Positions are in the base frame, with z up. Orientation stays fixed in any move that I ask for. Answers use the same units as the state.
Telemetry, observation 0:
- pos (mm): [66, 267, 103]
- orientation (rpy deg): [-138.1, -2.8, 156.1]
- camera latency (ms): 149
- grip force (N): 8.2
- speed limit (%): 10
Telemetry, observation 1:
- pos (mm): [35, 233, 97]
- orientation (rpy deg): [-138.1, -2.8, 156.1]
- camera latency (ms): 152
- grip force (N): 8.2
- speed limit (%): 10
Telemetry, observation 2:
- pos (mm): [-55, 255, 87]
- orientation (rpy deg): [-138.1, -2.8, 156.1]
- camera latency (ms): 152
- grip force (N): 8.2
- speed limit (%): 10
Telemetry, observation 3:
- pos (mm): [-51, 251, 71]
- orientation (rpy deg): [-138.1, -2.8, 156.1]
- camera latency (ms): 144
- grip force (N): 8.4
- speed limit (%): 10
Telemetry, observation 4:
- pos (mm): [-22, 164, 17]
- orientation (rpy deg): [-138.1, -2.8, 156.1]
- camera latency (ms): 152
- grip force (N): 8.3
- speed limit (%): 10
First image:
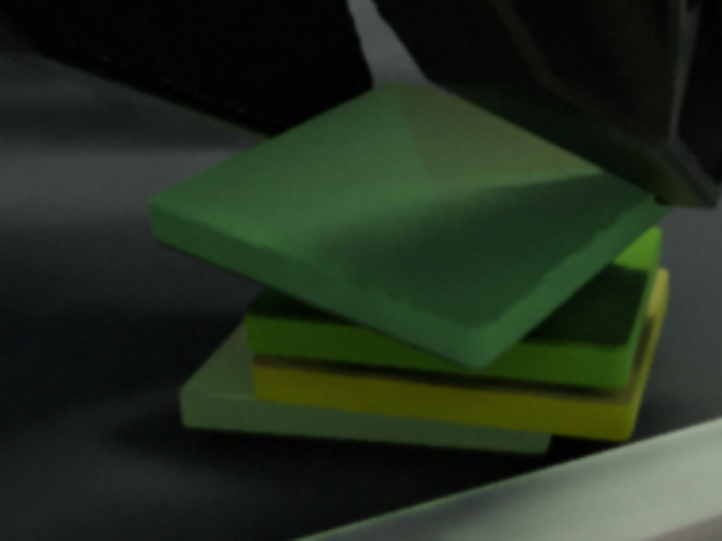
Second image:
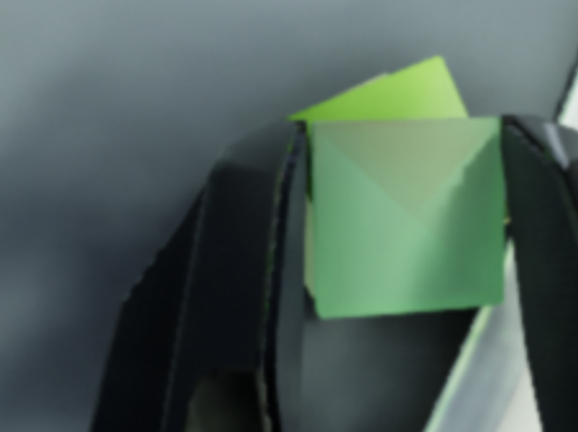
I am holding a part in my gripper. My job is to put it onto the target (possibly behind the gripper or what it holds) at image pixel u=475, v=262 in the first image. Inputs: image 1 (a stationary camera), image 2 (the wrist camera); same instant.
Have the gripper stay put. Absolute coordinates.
[-22, 164, 17]
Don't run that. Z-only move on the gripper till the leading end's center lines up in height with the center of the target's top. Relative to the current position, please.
[0, 0, -5]
